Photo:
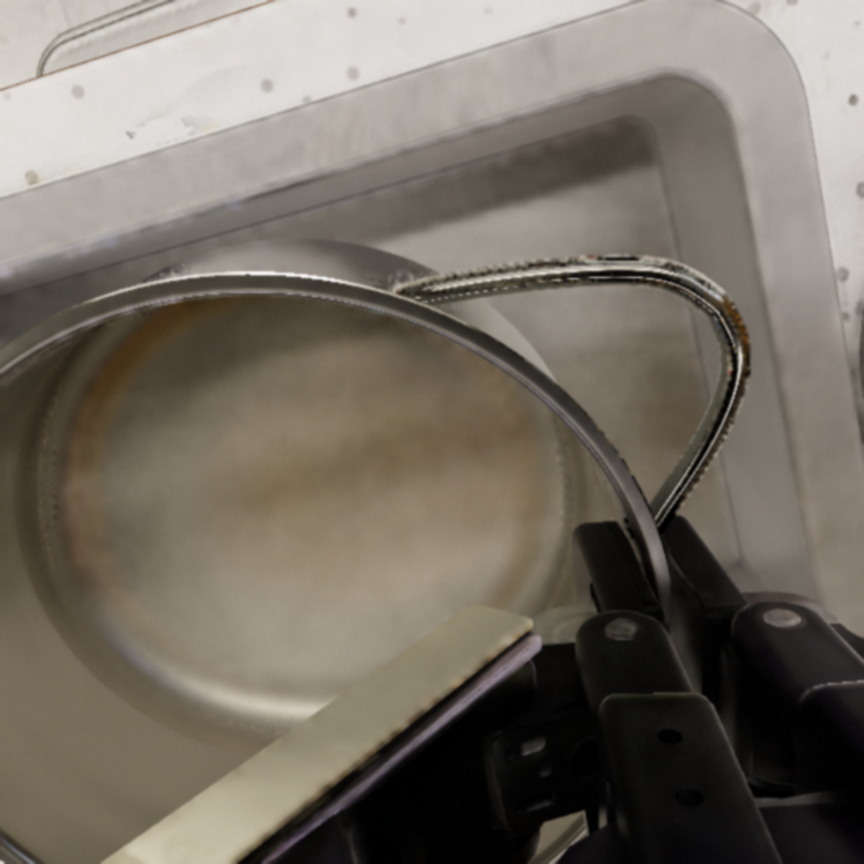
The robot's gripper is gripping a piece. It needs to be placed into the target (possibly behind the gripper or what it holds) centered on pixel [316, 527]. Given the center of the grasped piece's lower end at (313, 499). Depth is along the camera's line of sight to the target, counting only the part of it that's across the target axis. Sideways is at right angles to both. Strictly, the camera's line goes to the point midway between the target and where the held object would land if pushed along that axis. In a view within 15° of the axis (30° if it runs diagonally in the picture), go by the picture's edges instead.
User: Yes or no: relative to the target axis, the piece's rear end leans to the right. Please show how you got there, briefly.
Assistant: Leading end at (313, 499)
50 mm back along its center line: (285, 627)
If it were straight, that would be at (251, 613)
The difference has a component of 36.9 px to the right
At about 5.83 px/mm, that's 36.9 / 5.83 = 6.3 mm
Its rear end leans asin(6.3 / 50) = 7° that way, so its leading end points to the left
Answer: Yes
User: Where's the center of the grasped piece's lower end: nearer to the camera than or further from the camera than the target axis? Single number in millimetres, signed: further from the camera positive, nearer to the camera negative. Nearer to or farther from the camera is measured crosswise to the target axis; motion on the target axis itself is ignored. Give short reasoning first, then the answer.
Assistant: Leading end at (313, 499), target at (316, 527)
Gap along the axis ≈ 19.4 mm
Pushed straight in, it lands at (331, 468)
Its miss has a component of 59.2 px nearer to the camera
Scale that way ≈ 3.74 px/mm
Offset = 59.2 / 3.74 = 15.8 mm
Answer: -15.8
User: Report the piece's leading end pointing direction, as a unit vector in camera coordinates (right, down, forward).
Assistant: [-0.02, -0.38, 0.93]
